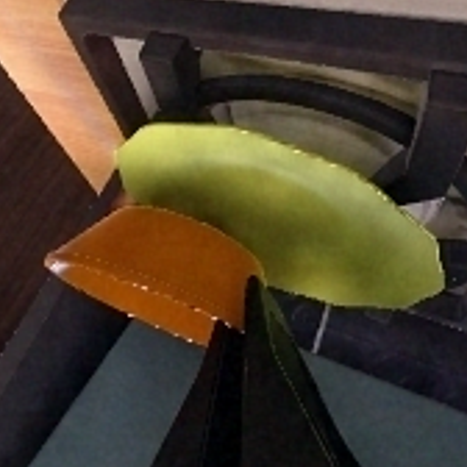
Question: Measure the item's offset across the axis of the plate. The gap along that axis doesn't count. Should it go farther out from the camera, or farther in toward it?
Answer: Farther in toward the camera, 21 mm.

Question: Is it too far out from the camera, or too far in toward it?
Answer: Too far out from the camera, 21 mm.

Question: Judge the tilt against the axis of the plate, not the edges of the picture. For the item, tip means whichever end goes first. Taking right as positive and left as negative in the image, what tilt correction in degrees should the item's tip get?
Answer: 4°

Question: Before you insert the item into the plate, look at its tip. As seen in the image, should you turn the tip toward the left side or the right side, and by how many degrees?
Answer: The right side, 4 degrees

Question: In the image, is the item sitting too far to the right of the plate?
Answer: No

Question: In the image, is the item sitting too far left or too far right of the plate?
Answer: Left

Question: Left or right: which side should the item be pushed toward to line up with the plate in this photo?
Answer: right

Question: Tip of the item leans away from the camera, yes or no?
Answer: No

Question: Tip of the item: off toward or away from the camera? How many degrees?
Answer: Toward, 3°
